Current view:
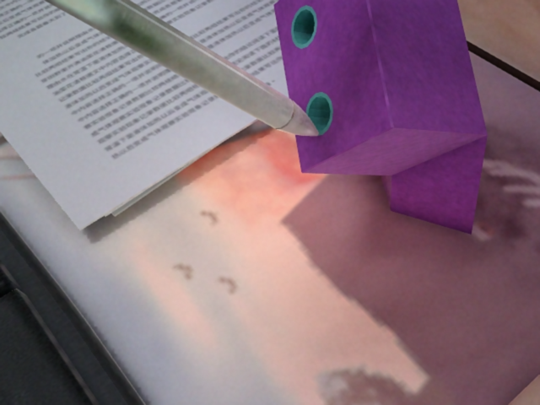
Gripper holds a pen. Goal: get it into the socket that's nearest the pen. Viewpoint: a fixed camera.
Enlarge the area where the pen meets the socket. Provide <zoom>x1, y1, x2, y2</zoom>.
<zoom>200, 30, 390, 220</zoom>
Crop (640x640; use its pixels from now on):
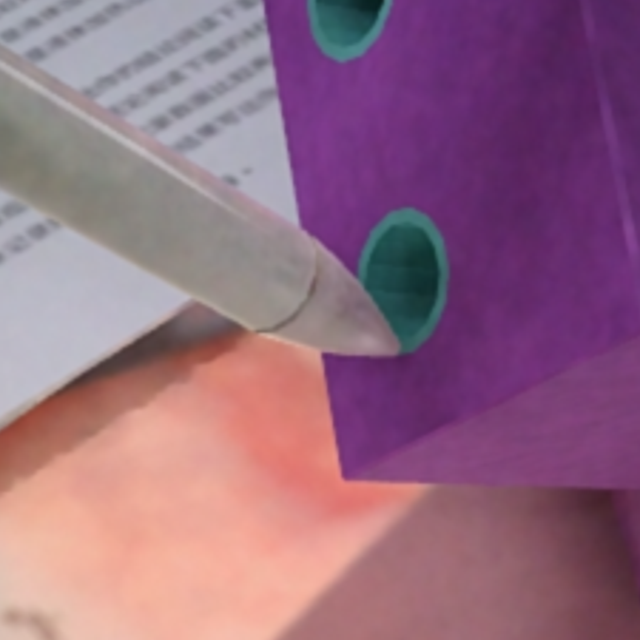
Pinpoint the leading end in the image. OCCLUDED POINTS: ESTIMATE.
[394, 349]
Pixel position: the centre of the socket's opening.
[401, 281]
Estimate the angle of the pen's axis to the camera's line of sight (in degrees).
44.2 deg
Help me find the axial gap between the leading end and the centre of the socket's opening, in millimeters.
5.4 mm
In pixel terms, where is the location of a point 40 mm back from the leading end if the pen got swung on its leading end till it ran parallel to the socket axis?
[27, 324]
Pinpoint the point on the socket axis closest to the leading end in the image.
[357, 277]
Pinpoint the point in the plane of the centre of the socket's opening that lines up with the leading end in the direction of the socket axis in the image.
[438, 352]
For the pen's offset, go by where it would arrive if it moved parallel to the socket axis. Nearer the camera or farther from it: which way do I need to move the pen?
Farther from it.
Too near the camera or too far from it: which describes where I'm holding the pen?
Too near the camera.
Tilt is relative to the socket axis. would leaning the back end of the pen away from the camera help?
yes
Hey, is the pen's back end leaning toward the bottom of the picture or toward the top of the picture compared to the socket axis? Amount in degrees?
up, 18.3 deg
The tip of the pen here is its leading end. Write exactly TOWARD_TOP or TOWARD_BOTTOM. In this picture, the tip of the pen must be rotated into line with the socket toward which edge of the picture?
TOWARD_TOP
